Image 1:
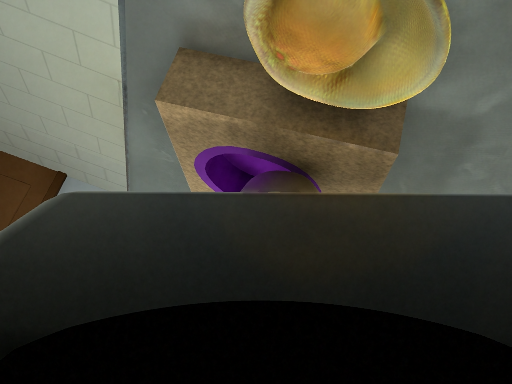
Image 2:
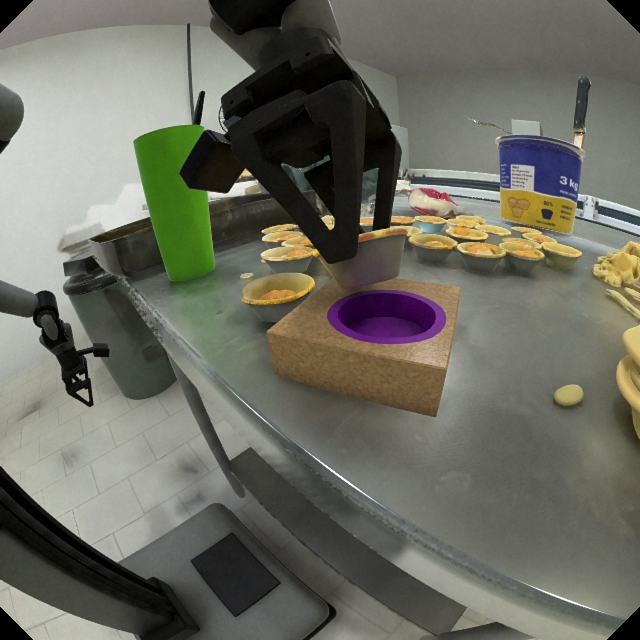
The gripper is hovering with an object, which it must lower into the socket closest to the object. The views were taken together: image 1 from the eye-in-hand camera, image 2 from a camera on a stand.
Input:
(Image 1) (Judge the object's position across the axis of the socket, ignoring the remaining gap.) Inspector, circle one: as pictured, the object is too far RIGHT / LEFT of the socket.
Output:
Right
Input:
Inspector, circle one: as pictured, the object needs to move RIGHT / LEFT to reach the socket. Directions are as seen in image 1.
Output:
Left
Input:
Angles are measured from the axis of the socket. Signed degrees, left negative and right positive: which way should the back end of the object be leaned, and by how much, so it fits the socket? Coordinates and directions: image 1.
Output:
-12°
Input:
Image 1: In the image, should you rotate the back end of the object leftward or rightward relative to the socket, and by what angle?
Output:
Leftward, 12°
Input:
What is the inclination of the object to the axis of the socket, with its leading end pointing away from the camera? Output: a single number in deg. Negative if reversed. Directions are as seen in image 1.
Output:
22
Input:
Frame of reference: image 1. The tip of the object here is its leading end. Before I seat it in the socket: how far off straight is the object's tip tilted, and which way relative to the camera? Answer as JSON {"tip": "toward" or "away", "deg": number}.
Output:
{"tip": "away", "deg": 22}
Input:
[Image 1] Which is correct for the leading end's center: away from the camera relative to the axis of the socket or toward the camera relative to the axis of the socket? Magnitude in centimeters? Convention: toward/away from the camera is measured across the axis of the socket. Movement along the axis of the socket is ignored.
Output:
toward, 1.4 cm
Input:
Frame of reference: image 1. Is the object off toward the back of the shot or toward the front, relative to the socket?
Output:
Toward the front
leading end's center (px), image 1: (278, 197)
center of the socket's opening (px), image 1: (256, 184)
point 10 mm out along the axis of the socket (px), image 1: (250, 204)
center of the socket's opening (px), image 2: (387, 312)
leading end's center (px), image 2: (371, 283)
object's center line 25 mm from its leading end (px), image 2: (359, 238)
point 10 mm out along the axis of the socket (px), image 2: (387, 294)
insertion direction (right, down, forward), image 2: [0.08, 0.88, 0.47]
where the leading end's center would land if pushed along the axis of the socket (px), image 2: (371, 299)
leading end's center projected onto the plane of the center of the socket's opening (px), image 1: (284, 178)
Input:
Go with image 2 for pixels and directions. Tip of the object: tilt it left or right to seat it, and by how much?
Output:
Left by 14°
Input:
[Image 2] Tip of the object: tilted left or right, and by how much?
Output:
Right by 14°
